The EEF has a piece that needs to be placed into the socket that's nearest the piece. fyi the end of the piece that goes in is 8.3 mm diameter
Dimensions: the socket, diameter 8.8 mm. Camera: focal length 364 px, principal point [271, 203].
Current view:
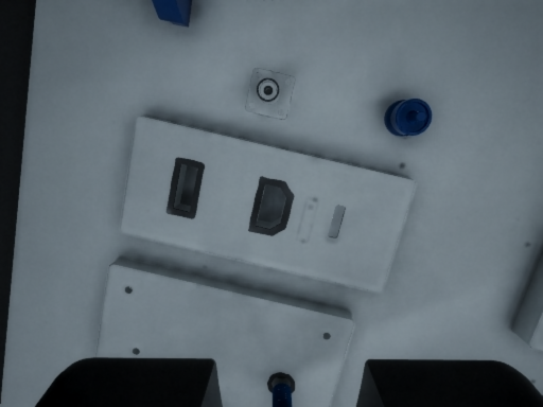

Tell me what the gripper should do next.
Shift the piece 2 mm away from the viewer. Then push it straight in.
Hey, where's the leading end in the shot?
[281, 390]
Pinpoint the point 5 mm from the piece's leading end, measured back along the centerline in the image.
[281, 398]
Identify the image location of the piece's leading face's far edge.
[281, 398]
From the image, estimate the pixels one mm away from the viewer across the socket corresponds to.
1.9
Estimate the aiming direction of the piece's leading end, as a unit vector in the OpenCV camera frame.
[0.02, -0.18, 0.98]
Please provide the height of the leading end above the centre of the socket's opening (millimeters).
6 mm
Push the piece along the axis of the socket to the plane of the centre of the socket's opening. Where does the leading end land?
[281, 381]
